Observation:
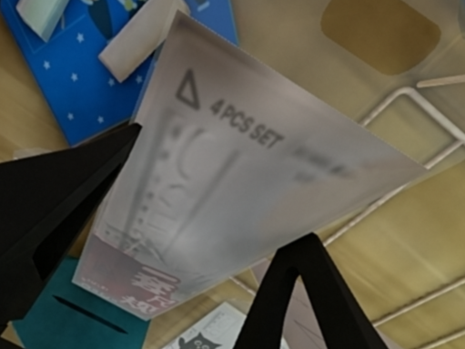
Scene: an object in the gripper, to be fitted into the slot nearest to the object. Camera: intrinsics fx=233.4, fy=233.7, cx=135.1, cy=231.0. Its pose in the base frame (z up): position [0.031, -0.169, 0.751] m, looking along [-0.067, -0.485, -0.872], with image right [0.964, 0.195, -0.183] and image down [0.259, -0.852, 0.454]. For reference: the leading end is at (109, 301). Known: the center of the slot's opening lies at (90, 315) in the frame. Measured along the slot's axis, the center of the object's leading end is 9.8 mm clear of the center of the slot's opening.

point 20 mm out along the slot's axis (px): (94, 309)
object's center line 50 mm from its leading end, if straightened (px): (124, 283)
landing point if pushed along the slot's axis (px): (106, 304)
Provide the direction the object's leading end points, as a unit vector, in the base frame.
[-0.24, -0.87, -0.42]
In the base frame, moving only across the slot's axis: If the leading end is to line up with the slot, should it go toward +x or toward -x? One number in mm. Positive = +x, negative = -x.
-12
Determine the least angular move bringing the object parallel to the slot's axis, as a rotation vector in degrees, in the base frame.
[-3, 1, 0]
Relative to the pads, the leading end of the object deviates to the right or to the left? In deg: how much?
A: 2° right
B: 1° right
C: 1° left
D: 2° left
A
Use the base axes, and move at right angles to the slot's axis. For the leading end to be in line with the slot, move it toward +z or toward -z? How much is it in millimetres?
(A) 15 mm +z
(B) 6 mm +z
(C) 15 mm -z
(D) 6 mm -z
A
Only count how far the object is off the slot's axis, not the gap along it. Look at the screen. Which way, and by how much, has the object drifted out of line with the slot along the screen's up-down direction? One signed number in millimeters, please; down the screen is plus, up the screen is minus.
-12 mm
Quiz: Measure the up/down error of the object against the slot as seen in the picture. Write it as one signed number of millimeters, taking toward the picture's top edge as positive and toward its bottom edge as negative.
+12 mm
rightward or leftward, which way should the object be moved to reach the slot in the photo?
leftward
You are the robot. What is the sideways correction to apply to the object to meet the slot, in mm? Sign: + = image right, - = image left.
-16 mm
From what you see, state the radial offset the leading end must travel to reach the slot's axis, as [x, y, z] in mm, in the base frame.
[-11.8, -3.2, 15.4]
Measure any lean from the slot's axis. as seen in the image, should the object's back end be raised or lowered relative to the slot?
it should be raised.
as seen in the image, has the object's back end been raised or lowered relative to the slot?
it's been lowered.
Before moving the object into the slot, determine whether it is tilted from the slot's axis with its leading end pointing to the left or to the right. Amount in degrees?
right, 1°
